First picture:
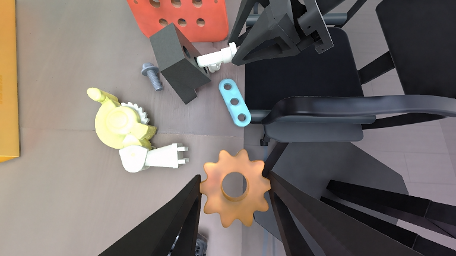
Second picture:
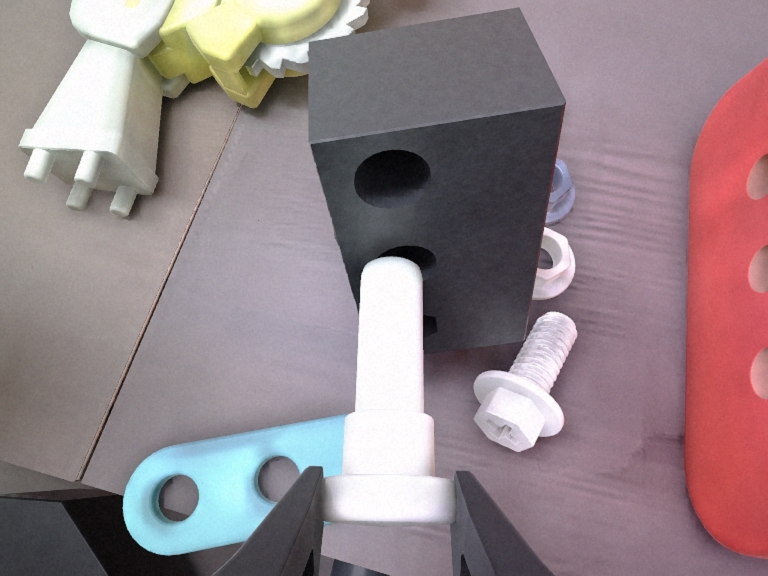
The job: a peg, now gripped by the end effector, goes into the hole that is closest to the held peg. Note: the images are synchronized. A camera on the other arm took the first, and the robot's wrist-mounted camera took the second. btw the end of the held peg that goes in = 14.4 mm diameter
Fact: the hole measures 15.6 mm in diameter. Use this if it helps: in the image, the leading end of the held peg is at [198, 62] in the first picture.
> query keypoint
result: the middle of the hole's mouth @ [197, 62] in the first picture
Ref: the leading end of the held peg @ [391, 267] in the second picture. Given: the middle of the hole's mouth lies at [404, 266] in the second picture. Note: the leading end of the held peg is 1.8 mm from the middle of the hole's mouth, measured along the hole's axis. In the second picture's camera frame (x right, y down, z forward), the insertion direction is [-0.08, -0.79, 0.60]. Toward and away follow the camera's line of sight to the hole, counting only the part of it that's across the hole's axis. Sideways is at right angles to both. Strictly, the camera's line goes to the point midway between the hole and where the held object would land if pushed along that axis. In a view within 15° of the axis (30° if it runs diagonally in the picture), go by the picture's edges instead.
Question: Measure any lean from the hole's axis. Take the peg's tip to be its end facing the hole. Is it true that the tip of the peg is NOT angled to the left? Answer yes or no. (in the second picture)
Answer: yes
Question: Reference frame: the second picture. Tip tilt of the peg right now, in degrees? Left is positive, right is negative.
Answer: -7°
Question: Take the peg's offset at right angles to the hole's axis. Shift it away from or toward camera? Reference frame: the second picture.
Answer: Away
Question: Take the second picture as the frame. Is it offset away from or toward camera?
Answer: Toward
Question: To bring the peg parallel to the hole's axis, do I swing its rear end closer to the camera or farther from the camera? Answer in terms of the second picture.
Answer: Closer
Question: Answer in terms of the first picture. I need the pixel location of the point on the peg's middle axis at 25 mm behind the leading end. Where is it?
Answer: [215, 58]
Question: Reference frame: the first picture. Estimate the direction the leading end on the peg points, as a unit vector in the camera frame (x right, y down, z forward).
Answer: [-0.98, 0.21, 0.06]
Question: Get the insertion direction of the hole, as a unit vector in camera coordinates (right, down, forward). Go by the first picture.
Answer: [-0.91, 0.34, 0.25]
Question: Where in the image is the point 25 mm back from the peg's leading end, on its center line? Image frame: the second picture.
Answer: [390, 369]
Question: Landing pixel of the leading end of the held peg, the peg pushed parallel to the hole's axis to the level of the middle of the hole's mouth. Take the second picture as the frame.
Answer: [391, 261]
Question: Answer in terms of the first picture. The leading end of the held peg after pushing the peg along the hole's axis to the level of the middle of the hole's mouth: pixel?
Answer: [196, 63]
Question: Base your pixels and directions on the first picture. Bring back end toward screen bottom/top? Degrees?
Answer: Toward screen top, 12°
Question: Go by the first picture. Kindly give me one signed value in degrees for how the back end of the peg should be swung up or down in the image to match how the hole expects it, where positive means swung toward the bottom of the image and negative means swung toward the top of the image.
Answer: -12°
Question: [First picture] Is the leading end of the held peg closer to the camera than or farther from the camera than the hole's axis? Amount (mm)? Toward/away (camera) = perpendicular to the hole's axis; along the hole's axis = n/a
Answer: 4.0 mm closer
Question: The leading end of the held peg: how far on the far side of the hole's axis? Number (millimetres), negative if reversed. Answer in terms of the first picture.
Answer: -4.0
